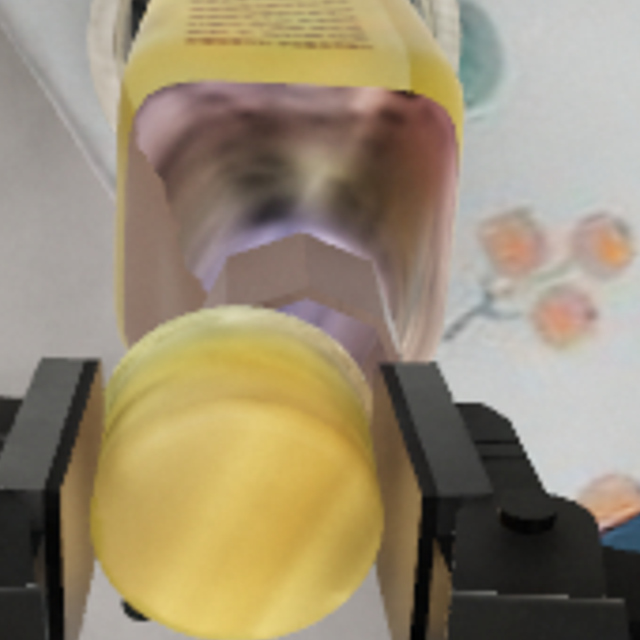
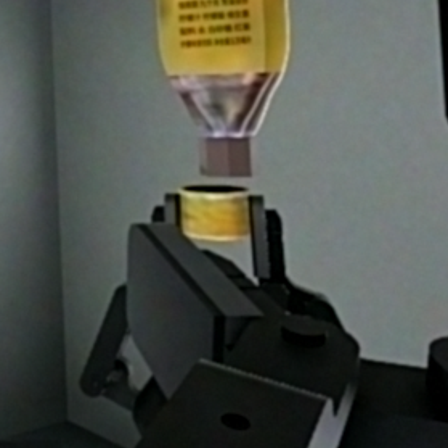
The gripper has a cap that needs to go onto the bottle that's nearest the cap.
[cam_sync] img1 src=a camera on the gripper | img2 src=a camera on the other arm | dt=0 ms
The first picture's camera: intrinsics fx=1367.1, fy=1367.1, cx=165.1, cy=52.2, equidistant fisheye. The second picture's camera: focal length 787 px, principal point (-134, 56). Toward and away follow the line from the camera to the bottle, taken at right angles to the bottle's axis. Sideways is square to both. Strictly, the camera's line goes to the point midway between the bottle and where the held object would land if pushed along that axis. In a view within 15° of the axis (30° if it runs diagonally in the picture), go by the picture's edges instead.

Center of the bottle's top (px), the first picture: (300, 387)
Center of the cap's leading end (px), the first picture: (236, 429)
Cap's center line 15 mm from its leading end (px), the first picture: (237, 499)
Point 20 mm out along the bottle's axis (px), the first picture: (307, 472)
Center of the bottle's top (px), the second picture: (229, 175)
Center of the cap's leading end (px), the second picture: (213, 188)
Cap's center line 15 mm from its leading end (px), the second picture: (215, 219)
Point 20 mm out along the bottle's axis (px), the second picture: (231, 216)
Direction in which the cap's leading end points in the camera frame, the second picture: [-0.04, -1.00, 0.04]
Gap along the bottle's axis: 7.1 mm
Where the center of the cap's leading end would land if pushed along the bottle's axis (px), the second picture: (212, 174)
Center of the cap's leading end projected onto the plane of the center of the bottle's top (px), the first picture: (237, 401)
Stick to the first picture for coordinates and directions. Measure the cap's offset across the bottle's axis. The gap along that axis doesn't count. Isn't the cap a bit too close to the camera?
No
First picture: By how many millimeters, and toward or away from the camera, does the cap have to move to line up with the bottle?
1.6 mm toward the camera.
